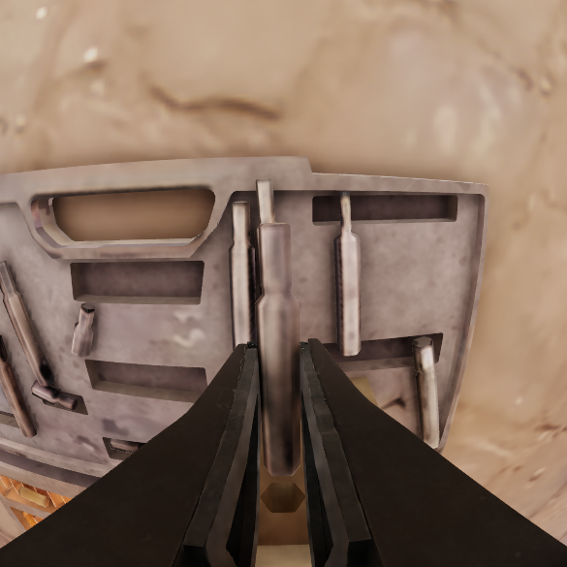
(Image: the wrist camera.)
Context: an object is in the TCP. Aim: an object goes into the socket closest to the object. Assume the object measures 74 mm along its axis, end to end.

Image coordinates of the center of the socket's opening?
(282, 497)
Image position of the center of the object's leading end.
(282, 467)
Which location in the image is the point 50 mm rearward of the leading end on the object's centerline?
(277, 318)
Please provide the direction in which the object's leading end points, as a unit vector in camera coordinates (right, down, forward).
[0.04, 0.99, 0.10]
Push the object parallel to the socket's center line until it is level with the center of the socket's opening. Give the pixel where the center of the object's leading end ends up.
(283, 497)
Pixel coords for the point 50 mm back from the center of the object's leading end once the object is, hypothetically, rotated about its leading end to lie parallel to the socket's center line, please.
(278, 325)
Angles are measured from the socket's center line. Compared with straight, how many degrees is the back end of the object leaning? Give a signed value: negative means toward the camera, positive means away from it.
+6°
